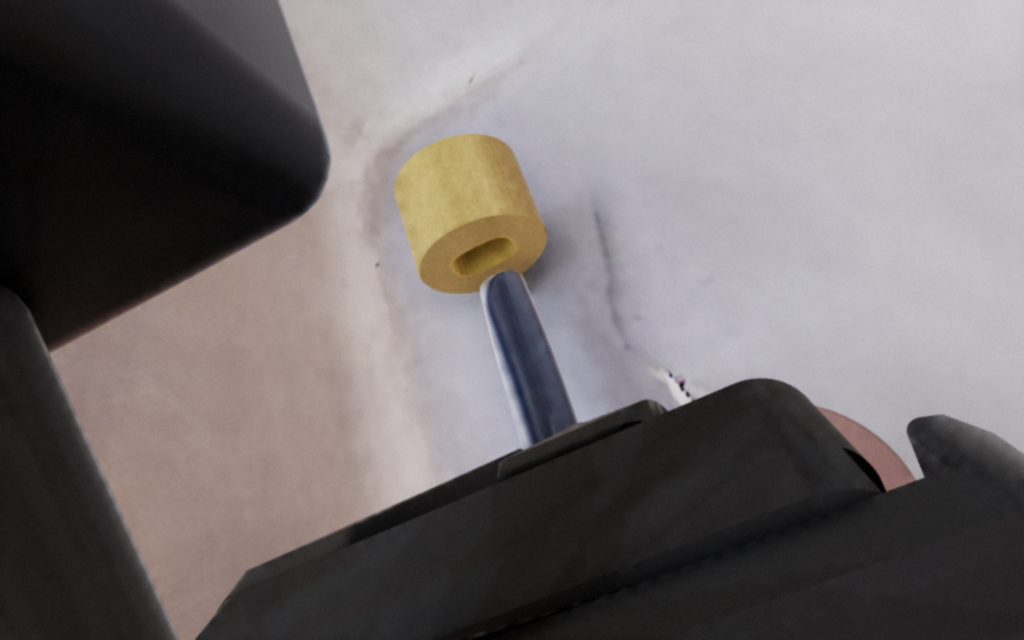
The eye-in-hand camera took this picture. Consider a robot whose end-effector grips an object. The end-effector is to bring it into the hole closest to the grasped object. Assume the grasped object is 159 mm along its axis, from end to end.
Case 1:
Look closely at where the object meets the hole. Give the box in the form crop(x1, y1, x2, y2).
crop(370, 220, 640, 490)
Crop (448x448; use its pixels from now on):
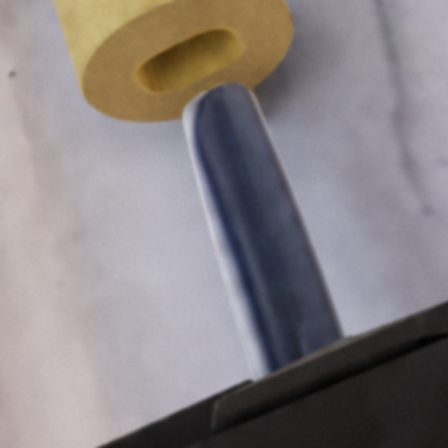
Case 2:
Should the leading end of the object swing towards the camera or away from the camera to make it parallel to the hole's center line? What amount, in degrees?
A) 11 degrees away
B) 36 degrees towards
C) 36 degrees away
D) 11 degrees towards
D
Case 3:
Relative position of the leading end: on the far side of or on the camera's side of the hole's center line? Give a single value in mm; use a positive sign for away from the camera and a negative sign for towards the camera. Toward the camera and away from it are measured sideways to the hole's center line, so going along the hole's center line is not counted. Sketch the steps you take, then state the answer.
Leading end at (214,94), hole at (189,61)
Gap along the axis ≈ 6.3 mm
Pushed straight in, it lands at (203,64)
Its miss has a component of 7.2 px away from the camera
Scale that way ≈ 3.11 px/mm
Offset = 7.2 / 3.11 = 2.3 mm
=> +2.3
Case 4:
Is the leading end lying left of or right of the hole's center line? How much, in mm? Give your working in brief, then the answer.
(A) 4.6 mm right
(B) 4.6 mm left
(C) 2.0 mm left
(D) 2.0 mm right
Leading end at (214,94), hole at (189,61)
Gap along the axis ≈ 6.3 mm
Pushed straight in, it lands at (203,64)
Its miss has a component of 12.0 px right
Scale that way ≈ 5.97 px/mm
Offset = 12.0 / 5.97 = 2.0 mm
=> D
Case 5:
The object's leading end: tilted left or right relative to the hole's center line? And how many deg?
1 degree right
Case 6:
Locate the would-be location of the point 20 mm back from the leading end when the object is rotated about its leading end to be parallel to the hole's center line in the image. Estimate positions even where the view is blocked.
(252,198)
